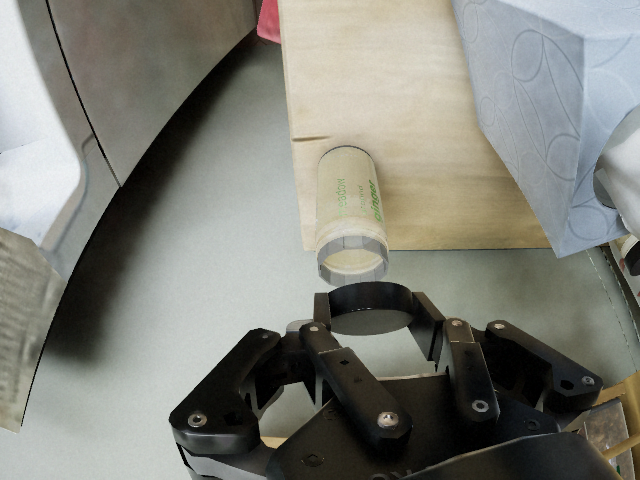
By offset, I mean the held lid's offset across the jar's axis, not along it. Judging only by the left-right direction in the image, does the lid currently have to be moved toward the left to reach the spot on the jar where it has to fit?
Yes
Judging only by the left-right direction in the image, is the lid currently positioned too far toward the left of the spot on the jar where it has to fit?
No
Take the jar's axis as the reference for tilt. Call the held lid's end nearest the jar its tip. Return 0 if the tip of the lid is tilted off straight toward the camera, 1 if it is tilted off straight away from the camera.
0
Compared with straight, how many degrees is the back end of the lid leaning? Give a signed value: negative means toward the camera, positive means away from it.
+9°
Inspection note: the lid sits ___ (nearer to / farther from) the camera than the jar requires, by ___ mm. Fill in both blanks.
Nearer to, 2.3 mm
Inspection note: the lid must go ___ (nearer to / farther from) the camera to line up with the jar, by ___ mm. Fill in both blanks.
Farther from, 2.3 mm
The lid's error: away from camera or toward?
Toward the camera.
